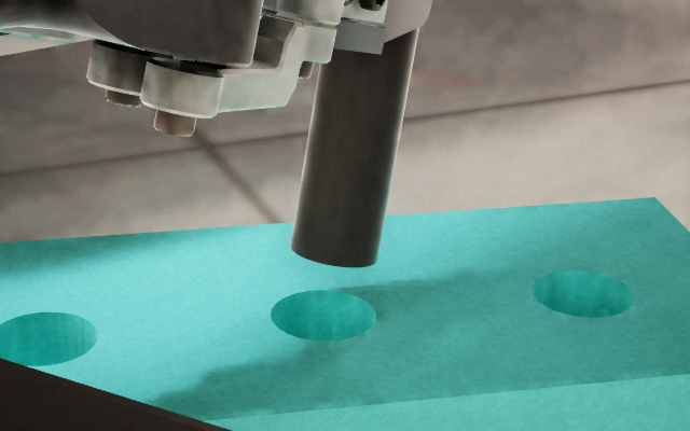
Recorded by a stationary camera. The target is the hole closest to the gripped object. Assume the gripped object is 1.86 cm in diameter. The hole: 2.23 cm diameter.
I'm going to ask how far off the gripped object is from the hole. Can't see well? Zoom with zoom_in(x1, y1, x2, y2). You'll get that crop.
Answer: zoom_in(130, 40, 510, 420)
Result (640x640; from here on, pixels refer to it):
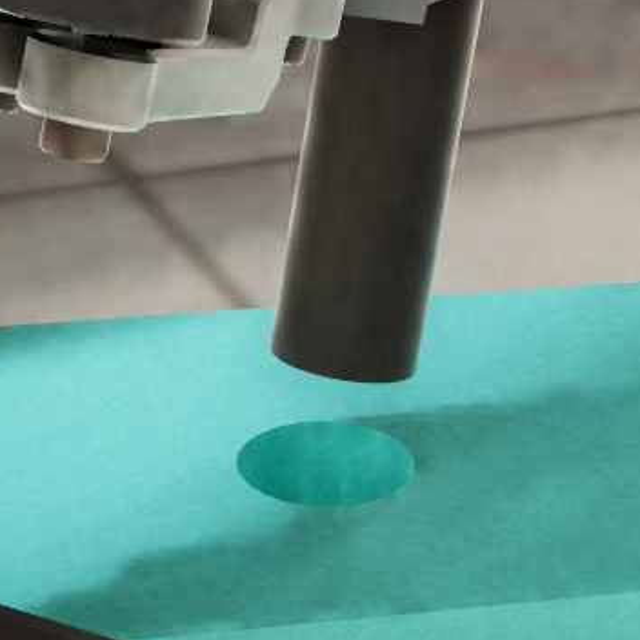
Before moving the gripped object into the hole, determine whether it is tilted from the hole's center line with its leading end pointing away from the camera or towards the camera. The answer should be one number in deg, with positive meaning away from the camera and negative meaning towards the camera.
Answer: -10
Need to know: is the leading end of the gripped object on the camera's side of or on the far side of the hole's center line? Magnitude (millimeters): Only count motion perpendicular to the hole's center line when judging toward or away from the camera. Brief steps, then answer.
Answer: Leading end at (342, 360), hole at (325, 462)
Gap along the axis ≈ 12.5 mm
Pushed straight in, it lands at (340, 447)
Its miss has a component of 15.4 px away from the camera
Scale that way ≈ 3.77 px/mm
Offset = 15.4 / 3.77 = 4.1 mm
Answer: 4.1 mm to the far side
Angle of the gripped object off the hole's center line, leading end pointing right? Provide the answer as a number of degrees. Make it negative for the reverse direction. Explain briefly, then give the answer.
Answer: Leading end at (342, 360)
30 mm back along its center line: (382, 127)
If it were straight, that would be at (348, 136)
The difference has a component of 33.9 px right
At about 8.26 px/mm, that's 33.9 / 8.26 = 4.1 mm
Its top leans asin(4.1 / 30) = 8° that way, so its leading end points left
Answer: -8
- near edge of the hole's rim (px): (324, 506)
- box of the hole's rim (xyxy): [236, 420, 414, 506]
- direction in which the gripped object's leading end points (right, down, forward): [-0.16, 0.95, 0.25]
